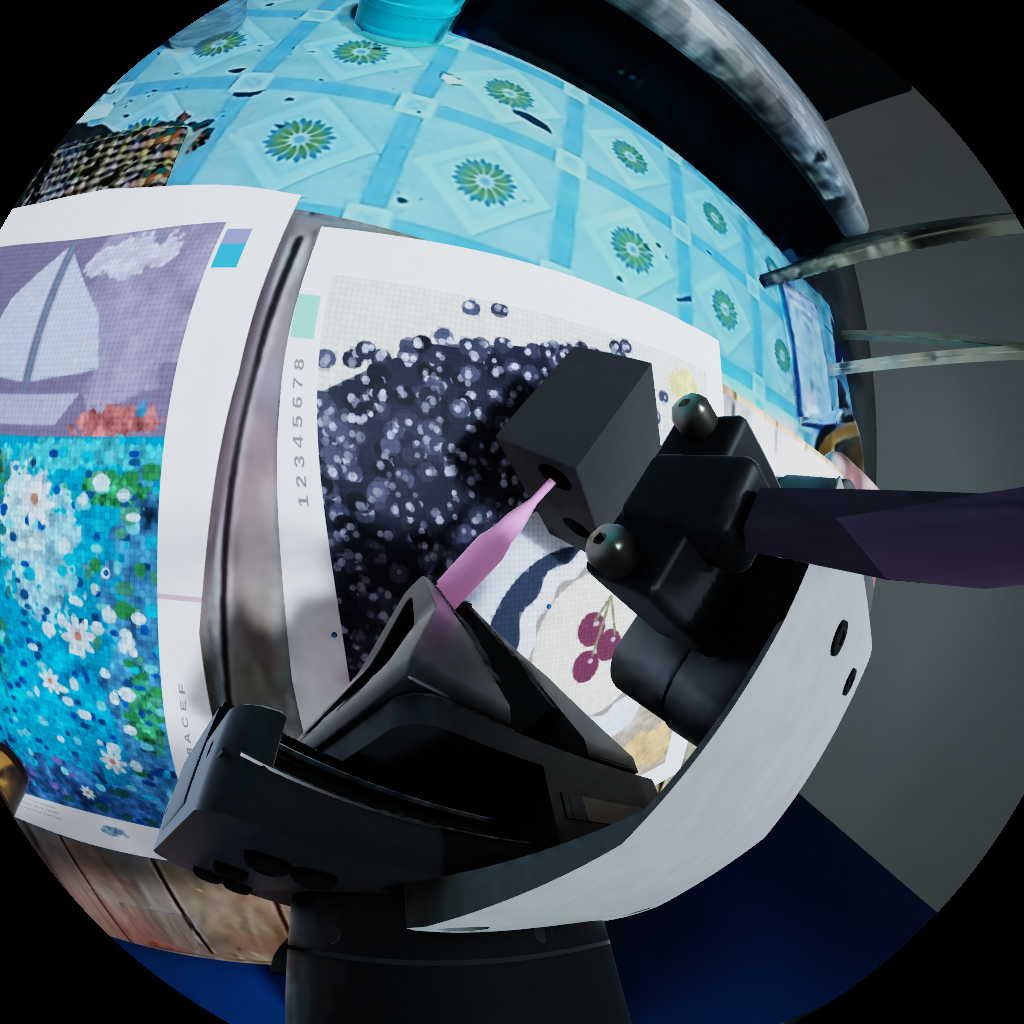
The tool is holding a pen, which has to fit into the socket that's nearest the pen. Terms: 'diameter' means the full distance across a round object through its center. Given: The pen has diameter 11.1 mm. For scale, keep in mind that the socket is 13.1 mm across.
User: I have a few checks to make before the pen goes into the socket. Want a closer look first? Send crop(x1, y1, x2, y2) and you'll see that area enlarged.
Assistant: crop(470, 430, 630, 590)
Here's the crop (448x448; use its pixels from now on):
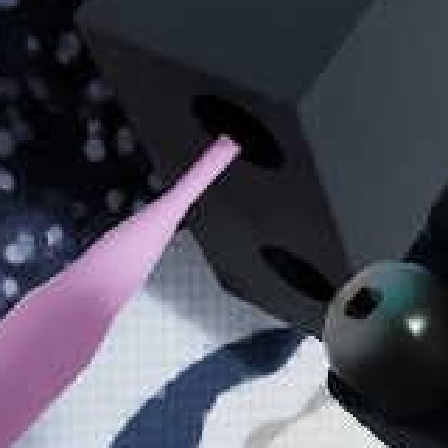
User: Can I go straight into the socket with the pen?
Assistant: Not yet. Swing the pen's rear end 6° to the right and 19° toward the viewer, pivoting on its leading end. Then slide it straight in.
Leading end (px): (232,141)
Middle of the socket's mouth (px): (237,132)
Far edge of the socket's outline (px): (225,148)
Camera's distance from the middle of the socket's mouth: 13.1 cm
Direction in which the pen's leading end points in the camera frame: [0.68, -0.73, -0.09]
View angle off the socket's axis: 68°
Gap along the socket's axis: 1.3 mm
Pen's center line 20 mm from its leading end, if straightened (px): (130,276)
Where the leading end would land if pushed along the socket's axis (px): (238,133)
